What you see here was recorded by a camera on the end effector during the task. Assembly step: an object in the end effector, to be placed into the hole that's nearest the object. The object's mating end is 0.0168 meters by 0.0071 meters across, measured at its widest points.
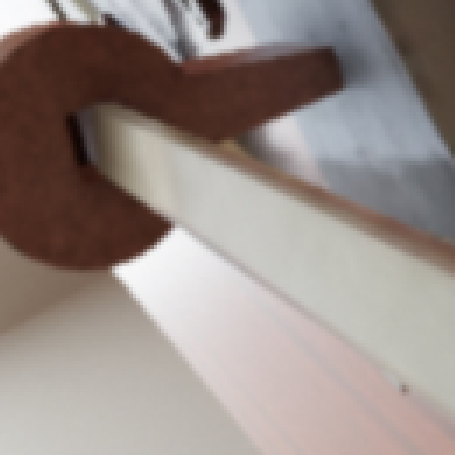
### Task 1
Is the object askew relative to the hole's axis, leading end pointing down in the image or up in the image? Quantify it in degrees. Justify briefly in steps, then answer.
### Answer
Leading end at (105, 136)
50 mm back along its center line: (153, 164)
If it were straight, that would be at (160, 159)
The difference has a component of 4.3 px down in the image
At about 4.86 px/mm, that's 4.3 / 4.86 = 0.9 mm
Its back end leans asin(0.9 / 50) = 1° that way, so its leading end points up in the image
Final answer: up, 1 degree
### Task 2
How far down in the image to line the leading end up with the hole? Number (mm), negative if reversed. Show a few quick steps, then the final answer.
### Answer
Leading end at (105, 136), hole at (90, 145)
Gap along the axis ≈ 0.0 mm
Pushed straight in, it lands at (105, 136)
Its miss has a component of 8.9 px up in the image
Scale that way ≈ 4.09 px/mm
Offset = 8.9 / 4.09 = 2.2 mm
Final answer: 2.2
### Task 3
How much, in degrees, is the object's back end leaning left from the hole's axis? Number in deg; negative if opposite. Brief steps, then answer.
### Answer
Leading end at (105, 136)
50 mm back along its center line: (153, 164)
If it were straight, that would be at (160, 159)
The difference has a component of 7.4 px left
At about 4.63 px/mm, that's 7.4 / 4.63 = 1.6 mm
Its back end leans asin(1.6 / 50) = 2° that way, so its leading end points right
Final answer: 2
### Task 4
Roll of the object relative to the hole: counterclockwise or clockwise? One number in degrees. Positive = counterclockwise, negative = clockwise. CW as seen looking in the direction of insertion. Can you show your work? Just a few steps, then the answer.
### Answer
Across its leading end, its midline runs from (103, 103) to (108, 169)
Matched to the hole, that would run from (97, 104) to (114, 168)
So it's rolled about 10° clockwise
Final answer: -10
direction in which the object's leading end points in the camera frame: [-0.22, 0.06, 0.97]
